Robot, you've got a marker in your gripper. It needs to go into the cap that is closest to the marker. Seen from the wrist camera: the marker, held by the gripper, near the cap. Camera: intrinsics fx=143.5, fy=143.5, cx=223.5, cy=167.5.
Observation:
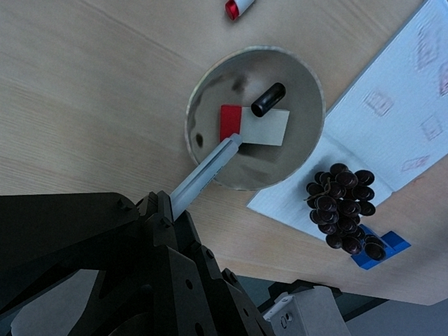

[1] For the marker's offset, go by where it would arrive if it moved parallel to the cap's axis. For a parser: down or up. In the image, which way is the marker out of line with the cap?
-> down
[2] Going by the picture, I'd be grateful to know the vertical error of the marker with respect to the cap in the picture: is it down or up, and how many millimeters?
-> Down, 6.2 mm
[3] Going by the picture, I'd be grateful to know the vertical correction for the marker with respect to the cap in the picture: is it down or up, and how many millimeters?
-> Up, 6.2 mm
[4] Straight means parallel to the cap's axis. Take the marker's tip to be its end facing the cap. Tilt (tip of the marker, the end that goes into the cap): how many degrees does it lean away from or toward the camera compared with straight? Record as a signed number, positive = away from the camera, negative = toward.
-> 12°
